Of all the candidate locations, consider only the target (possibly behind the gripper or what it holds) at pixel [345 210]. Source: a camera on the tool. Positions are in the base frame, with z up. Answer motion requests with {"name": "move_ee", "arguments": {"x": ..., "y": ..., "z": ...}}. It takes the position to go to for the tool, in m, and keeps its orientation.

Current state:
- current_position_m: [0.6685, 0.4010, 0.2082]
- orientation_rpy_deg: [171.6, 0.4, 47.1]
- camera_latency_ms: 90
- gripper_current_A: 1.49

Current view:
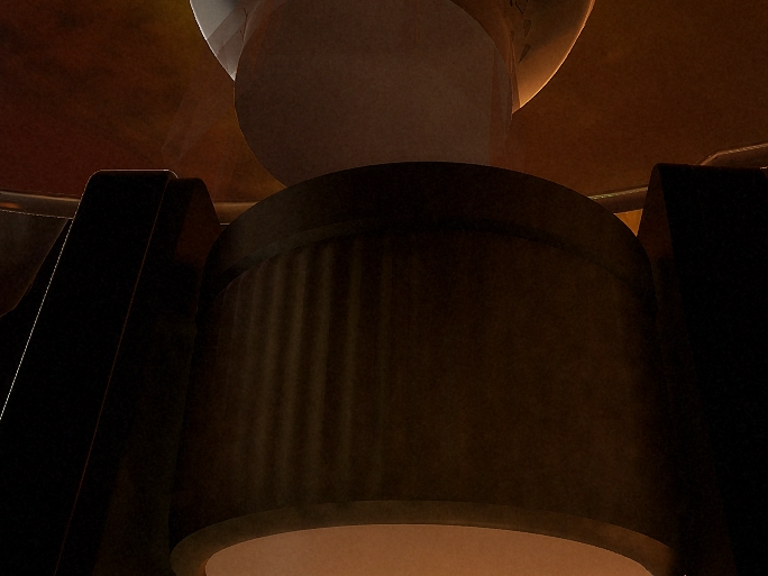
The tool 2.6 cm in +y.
{"name": "move_ee", "arguments": {"x": 0.6685, "y": 0.4270, "z": 0.2082}}

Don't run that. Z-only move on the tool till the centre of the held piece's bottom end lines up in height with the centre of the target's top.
{"name": "move_ee", "arguments": {"x": 0.6685, "y": 0.4010, "z": 0.2030}}
